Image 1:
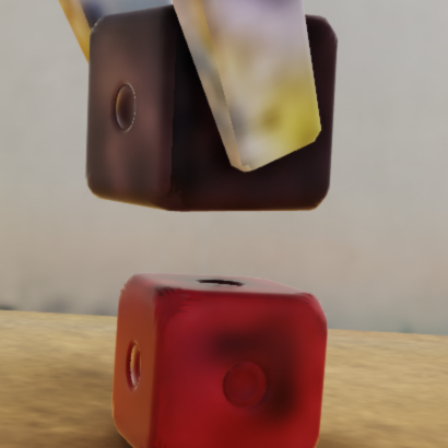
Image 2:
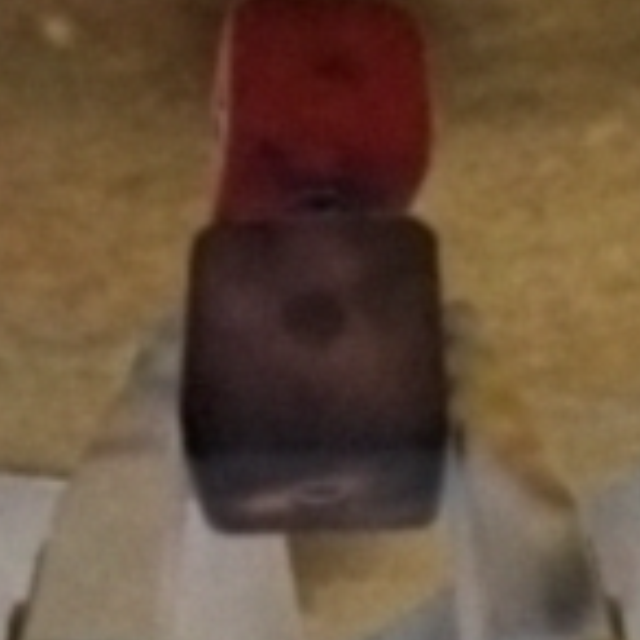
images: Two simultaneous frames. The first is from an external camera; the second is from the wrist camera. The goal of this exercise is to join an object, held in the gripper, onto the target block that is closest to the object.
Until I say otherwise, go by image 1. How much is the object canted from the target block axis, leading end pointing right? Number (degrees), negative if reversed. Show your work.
Leading end at (202, 204)
10 mm back along its center line: (204, 152)
If it were straight, that would be at (206, 152)
The difference has a component of 1.6 px left
At about 5.26 px/mm, that's 1.6 / 5.26 = 0.3 mm
Its back end leans asin(0.3 / 10) = 2° that way, so its leading end points right
Answer: +2

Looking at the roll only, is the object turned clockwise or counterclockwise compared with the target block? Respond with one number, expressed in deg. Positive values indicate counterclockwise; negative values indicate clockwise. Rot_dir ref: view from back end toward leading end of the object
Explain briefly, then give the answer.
Across its leading end, its midline runs from (122, 204) to (277, 204)
Matched to the target block, that would run from (115, 203) to (286, 205)
So it's rolled about 12° counterclockwise
Answer: +12

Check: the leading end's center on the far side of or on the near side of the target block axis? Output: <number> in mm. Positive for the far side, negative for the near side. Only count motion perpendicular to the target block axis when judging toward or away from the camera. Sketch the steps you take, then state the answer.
Image 1: leading end at (202, 204), target block at (220, 282)
Image 2: leading end at (318, 271), target block at (317, 206)
Let g be the gap along the axis, d the offset away from image 1's camera, and s the offset to the right in image 1
s ≈ -4.5 mm
In image 1 it looks 14.6 mm out along the axis: 0.99 g + 0.1 d = 14.6
In image 2 it looks -0.1 mm across the axis (right is positive): 0.86 d - 0.51 s = -0.1
Solving: g = 15.0 mm, d = -2.8 mm
Answer: -2.8

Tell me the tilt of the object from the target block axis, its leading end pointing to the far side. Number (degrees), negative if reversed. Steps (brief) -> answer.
If it were straight, the object would be seen about 88° from end-on
It's seen about 86° from end-on
Its back end leans 88 - 86 = 2° to the near side, so its leading end points to the far side
Answer: +2

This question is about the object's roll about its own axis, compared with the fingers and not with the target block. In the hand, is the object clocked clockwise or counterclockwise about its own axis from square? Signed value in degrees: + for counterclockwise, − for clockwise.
+3
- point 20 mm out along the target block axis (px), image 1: (228, 180)
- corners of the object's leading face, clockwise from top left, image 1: (82, 197), (230, 197), (331, 211), (168, 213)
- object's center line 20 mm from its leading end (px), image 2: (318, 391)
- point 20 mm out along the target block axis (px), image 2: (320, 316)
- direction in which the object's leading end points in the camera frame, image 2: [-0.02, -0.81, 0.58]
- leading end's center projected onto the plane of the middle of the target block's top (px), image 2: (316, 188)
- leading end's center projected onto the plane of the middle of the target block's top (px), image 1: (197, 282)
